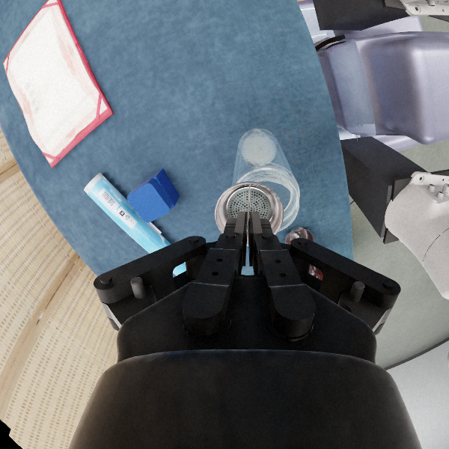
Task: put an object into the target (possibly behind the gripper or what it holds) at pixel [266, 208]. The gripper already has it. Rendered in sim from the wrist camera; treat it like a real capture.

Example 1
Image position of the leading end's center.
(249, 209)
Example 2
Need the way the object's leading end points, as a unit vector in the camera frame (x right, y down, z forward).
[0.01, -0.34, 0.94]
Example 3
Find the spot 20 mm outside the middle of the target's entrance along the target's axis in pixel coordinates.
(268, 221)
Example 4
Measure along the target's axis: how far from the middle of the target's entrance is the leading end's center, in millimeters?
15.7 mm
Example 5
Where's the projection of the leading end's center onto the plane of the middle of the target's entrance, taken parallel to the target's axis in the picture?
(248, 199)
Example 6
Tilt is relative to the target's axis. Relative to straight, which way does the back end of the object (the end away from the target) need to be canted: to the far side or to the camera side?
Far side
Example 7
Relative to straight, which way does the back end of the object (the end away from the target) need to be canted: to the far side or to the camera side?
Far side
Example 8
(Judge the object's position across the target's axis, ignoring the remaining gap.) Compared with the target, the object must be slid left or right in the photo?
Right
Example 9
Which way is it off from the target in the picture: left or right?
Left
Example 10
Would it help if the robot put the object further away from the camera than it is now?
Yes
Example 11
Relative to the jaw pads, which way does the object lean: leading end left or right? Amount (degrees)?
Hard to tell from this view: somewhere between 23° left and 7° right. I'd look again from closer, or from another side.
